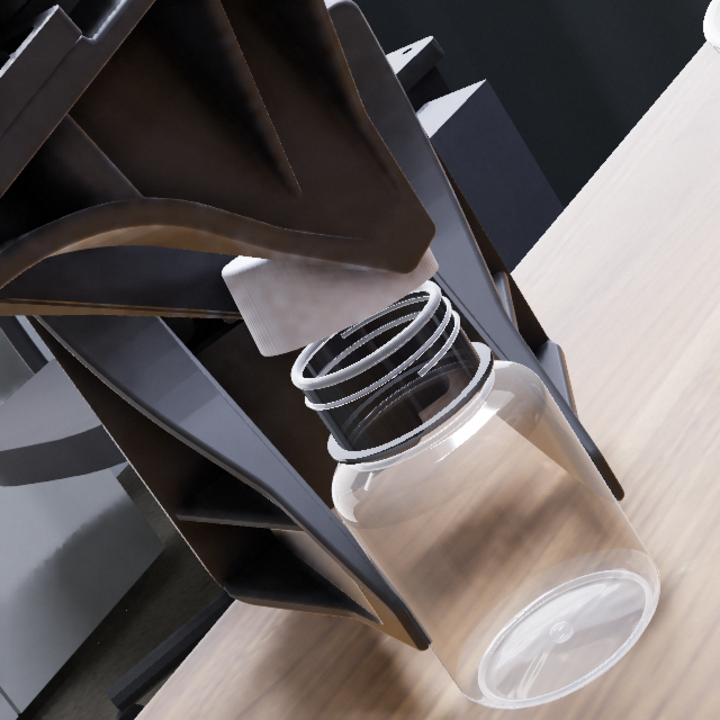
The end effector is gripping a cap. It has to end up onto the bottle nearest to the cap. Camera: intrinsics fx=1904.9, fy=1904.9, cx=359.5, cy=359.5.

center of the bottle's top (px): [362, 329]
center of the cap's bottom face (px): [350, 312]
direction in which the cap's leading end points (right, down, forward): [0.44, 0.88, 0.17]
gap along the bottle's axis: 4 mm
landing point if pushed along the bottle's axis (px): [360, 329]
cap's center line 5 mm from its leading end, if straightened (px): [336, 291]

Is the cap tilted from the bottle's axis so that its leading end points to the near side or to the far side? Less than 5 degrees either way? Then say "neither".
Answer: near side

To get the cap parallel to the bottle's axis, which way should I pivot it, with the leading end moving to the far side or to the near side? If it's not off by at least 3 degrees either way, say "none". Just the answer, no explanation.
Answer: far side

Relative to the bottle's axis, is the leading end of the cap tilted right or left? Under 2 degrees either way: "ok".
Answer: left
